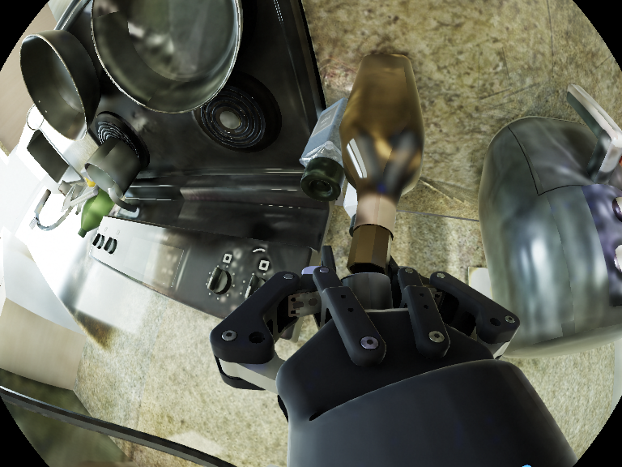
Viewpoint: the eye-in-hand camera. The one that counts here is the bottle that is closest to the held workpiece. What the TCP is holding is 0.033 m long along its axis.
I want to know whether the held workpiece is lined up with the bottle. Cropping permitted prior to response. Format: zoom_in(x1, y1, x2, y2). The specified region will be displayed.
zoom_in(330, 230, 430, 330)
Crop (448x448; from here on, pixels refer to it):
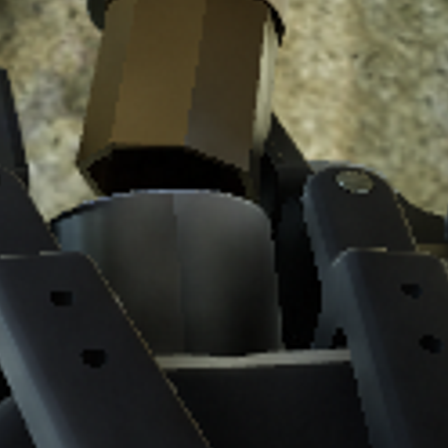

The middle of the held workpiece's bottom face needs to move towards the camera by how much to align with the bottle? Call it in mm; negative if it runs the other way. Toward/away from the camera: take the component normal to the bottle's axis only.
-3

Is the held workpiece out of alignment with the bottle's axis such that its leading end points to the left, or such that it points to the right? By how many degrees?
left, 14 degrees

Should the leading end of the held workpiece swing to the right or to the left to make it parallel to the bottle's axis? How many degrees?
right, 14 degrees

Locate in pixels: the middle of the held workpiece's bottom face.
[151, 229]

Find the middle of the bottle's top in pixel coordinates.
[168, 184]

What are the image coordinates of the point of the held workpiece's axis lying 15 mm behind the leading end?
[158, 342]

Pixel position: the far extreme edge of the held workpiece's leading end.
[144, 266]

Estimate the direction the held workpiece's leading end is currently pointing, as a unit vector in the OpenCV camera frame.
[0.02, -0.86, 0.52]

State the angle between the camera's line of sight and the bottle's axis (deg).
67 degrees

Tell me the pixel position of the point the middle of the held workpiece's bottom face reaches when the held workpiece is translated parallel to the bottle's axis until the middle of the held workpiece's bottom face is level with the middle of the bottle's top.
[161, 174]

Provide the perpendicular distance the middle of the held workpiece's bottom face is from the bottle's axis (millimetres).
3 mm
